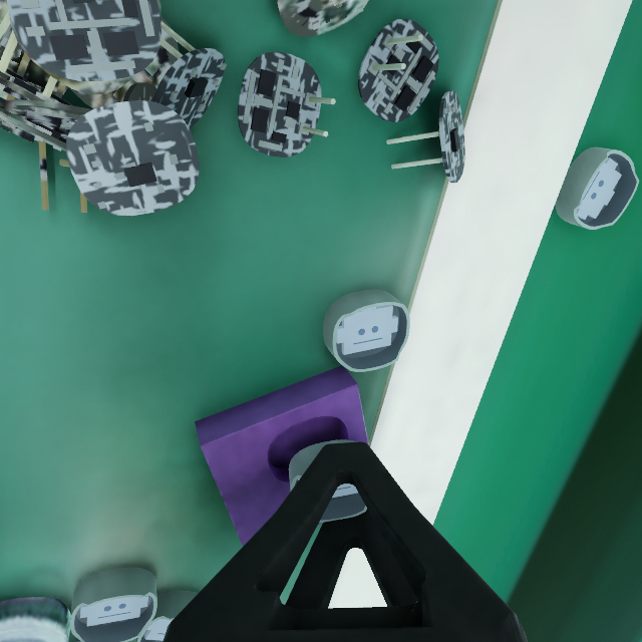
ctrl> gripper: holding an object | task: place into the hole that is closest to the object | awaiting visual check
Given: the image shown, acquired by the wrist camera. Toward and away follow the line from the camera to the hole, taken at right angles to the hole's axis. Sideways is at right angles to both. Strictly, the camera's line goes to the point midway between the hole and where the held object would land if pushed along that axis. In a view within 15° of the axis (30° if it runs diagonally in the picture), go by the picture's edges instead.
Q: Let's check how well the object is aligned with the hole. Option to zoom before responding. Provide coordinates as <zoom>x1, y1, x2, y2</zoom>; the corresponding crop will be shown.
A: <zoom>220, 380, 410, 570</zoom>
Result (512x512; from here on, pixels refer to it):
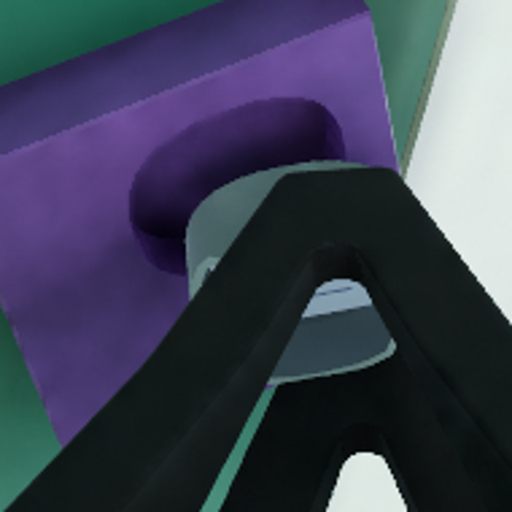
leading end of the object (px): (297, 235)
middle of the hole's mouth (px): (241, 188)
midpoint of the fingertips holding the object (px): (350, 257)
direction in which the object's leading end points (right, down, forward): [-0.12, -0.47, 0.87]
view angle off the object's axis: 46°
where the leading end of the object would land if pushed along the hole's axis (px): (281, 205)
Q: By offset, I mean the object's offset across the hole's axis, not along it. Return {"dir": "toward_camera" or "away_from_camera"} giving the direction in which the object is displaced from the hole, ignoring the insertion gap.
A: {"dir": "away_from_camera"}
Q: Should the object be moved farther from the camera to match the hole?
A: No
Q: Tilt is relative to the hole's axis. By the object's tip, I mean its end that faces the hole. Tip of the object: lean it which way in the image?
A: Left
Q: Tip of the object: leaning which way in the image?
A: Right
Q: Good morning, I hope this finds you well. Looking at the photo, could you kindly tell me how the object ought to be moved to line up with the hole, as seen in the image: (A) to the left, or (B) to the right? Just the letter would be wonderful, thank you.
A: A
